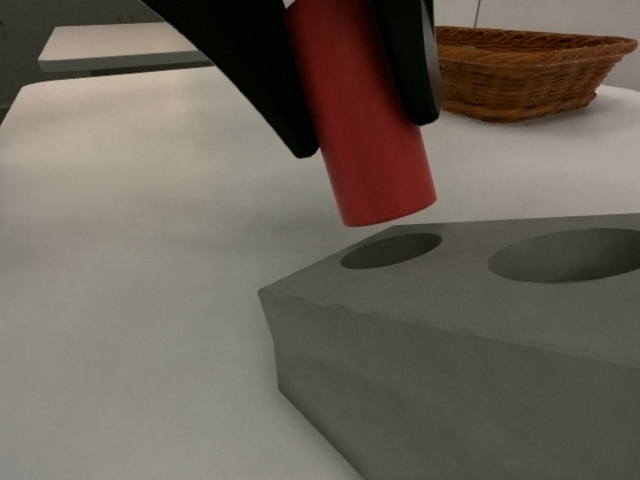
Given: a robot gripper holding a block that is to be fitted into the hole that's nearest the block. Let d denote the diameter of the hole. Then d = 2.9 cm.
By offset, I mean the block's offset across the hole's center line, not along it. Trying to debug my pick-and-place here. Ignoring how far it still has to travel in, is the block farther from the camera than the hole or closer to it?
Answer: Farther
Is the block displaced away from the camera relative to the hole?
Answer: Yes
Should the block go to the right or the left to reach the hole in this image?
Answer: The left
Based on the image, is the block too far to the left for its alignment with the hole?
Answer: No
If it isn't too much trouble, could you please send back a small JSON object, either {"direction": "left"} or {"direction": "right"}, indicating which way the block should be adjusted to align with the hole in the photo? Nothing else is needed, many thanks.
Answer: {"direction": "left"}
